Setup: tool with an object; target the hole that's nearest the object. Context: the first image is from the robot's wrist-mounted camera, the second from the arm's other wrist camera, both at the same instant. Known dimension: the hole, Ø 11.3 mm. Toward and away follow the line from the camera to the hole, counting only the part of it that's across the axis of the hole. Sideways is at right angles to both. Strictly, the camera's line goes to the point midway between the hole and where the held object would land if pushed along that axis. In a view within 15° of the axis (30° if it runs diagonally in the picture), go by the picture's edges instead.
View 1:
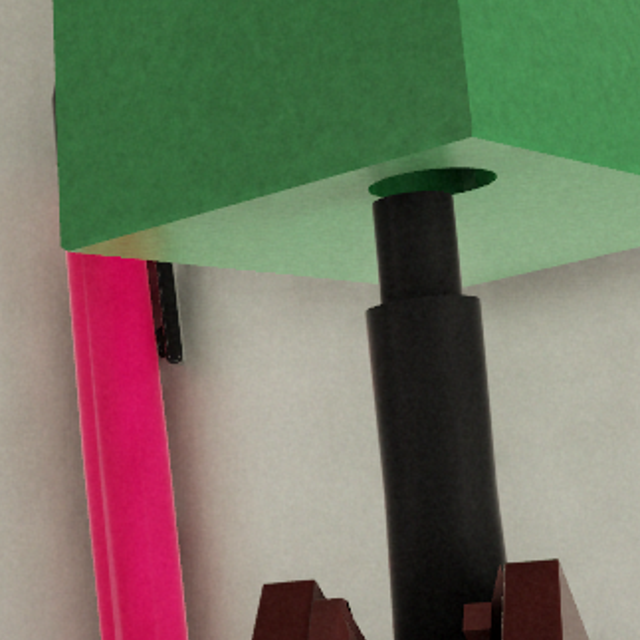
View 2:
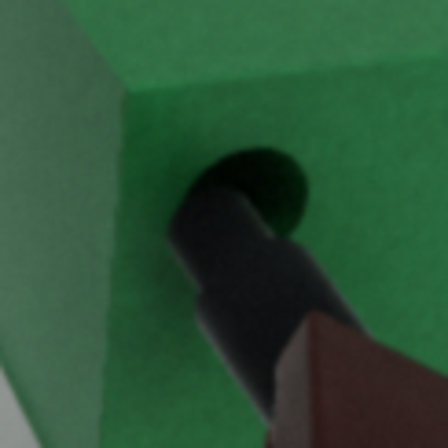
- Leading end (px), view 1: [412, 200]
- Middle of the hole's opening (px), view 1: [432, 183]
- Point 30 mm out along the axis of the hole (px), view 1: [468, 541]
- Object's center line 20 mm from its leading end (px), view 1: [436, 441]
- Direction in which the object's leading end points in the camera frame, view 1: [-0.12, -0.94, 0.32]
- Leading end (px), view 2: [209, 225]
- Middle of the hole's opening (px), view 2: [243, 209]
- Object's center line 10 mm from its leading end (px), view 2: [263, 301]
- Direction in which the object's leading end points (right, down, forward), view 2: [-0.44, -0.59, 0.67]
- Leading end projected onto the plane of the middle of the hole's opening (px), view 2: [198, 210]
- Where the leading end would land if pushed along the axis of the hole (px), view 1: [410, 177]
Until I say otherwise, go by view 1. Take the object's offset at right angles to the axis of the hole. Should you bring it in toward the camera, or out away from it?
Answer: Out away from it
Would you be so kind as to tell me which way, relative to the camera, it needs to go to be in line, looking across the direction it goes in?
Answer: Away from the camera
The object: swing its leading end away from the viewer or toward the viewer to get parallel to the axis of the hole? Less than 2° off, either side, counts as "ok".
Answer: ok
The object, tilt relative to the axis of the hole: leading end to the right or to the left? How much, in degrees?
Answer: 0.0°
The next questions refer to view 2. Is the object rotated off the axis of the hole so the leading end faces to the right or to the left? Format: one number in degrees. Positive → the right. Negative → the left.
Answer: 0.1
